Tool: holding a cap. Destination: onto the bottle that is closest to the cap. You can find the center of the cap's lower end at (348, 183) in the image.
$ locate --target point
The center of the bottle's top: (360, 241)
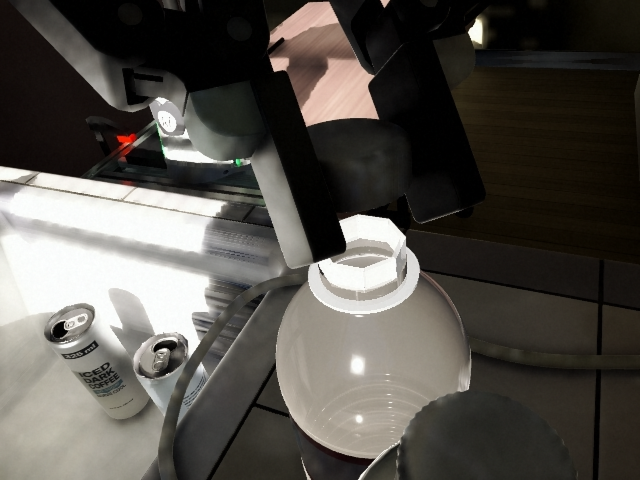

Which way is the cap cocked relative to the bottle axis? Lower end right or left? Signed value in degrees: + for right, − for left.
-1
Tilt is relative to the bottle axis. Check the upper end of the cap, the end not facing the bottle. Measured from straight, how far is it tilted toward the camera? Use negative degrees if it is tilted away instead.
-7°
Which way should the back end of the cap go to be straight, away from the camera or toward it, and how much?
Toward the camera, 7 degrees.
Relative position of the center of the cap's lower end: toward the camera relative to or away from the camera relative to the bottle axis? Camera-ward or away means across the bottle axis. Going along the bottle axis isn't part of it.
toward
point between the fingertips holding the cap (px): (386, 236)
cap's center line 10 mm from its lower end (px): (345, 143)
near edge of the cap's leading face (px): (351, 213)
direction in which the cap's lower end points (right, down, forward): [0.10, 0.85, 0.52]
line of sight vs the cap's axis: 64°
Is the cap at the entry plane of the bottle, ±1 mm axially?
no
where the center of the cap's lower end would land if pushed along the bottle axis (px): (356, 255)
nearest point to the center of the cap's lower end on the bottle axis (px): (353, 169)
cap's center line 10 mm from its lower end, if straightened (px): (344, 145)
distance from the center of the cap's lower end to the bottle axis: 6.0 mm
